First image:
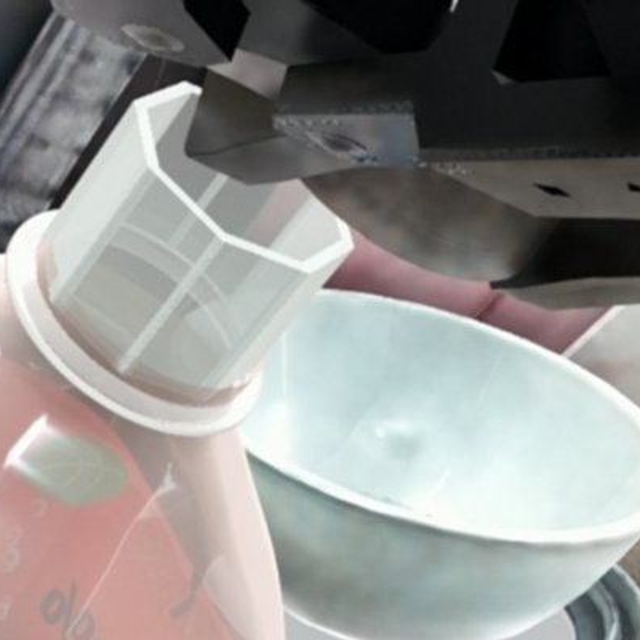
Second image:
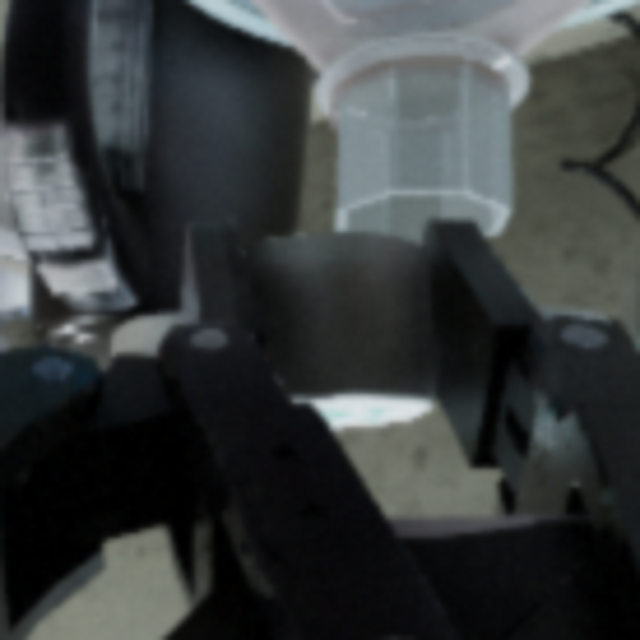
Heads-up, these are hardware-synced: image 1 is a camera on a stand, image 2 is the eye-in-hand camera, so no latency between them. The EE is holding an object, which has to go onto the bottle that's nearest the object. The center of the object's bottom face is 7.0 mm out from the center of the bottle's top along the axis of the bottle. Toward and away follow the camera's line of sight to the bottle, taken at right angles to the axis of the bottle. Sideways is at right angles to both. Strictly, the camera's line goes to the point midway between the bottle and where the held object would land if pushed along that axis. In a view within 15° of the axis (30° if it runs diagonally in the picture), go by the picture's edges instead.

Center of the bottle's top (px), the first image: (246, 173)
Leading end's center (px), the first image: (399, 172)
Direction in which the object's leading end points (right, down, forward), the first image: [-0.43, 0.62, 0.66]
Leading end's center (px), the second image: (321, 264)
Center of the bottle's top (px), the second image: (419, 222)
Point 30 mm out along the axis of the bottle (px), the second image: (416, 413)
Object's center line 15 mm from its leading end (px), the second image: (325, 358)
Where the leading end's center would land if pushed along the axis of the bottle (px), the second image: (323, 221)
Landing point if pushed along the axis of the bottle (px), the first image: (359, 219)
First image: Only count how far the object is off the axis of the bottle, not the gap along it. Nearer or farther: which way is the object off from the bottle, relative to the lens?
Farther
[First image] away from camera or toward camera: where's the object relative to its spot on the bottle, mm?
away from camera, 8.1 mm
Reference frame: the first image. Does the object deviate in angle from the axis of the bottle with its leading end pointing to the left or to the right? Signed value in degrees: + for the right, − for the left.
4
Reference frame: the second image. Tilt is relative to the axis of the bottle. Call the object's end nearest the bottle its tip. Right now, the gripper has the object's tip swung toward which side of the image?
Left
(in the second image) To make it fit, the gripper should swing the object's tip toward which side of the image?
Right
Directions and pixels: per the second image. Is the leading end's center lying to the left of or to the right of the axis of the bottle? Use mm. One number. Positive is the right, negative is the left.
-14.6
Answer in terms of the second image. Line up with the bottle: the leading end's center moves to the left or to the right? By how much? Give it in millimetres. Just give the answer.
14.6 mm right
